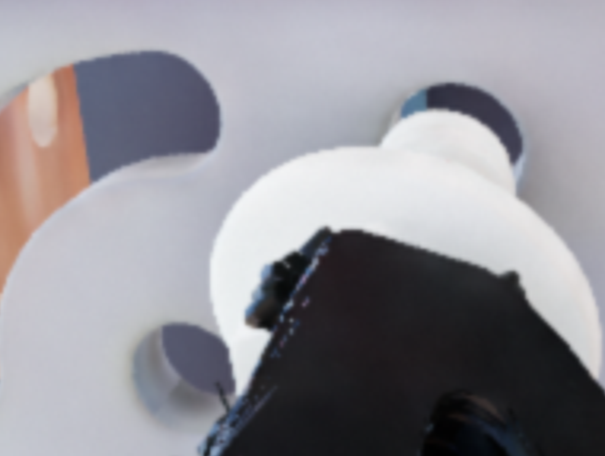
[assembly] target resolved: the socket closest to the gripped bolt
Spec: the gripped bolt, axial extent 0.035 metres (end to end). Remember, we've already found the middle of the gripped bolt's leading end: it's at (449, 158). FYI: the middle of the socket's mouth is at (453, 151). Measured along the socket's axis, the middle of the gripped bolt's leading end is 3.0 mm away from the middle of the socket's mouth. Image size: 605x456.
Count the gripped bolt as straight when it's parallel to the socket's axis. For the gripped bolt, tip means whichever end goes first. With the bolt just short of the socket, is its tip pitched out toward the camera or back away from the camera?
Out toward the camera

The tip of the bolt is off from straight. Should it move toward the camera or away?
away
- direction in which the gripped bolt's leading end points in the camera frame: [0.28, -0.41, 0.87]
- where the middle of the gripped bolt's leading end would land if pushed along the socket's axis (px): (452, 149)
